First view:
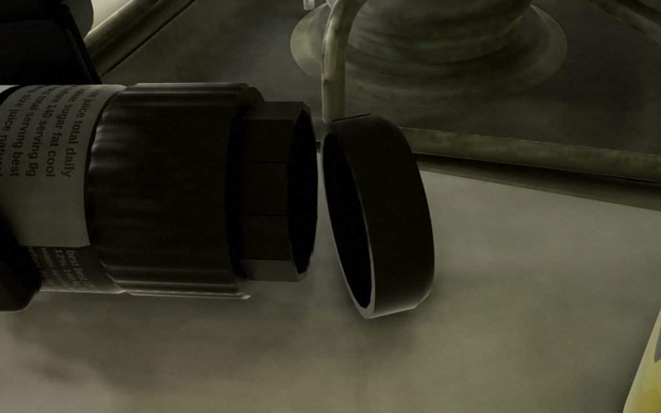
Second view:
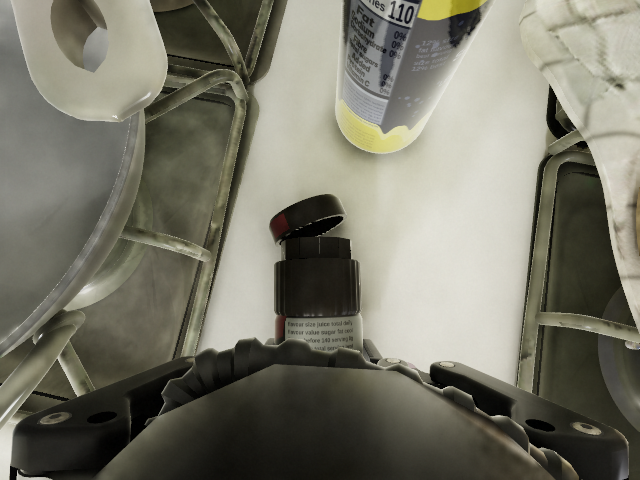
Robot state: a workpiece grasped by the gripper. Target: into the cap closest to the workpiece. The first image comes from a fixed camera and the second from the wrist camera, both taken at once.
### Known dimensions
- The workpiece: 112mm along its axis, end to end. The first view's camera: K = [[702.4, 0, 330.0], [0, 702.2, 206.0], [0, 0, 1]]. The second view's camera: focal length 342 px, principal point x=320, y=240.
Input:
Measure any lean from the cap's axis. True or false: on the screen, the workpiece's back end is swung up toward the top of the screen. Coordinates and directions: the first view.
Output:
True
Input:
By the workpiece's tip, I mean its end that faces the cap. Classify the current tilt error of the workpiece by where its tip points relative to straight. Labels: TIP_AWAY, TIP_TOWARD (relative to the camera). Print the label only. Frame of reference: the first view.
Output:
TIP_TOWARD
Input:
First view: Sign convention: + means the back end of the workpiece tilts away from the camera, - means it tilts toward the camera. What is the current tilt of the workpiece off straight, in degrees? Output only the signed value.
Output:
+18
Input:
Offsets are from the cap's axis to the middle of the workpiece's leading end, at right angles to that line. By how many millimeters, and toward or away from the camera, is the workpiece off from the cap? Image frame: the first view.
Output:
5.9 mm toward the camera.
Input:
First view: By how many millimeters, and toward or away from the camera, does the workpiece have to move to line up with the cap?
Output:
5.9 mm away from the camera.
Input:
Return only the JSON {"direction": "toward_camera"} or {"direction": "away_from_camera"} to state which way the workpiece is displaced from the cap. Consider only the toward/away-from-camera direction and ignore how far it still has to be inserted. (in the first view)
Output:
{"direction": "toward_camera"}
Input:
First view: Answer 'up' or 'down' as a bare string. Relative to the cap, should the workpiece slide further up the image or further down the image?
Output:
down
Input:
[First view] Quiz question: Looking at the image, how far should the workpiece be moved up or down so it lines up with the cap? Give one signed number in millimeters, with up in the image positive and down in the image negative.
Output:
-7.3 mm
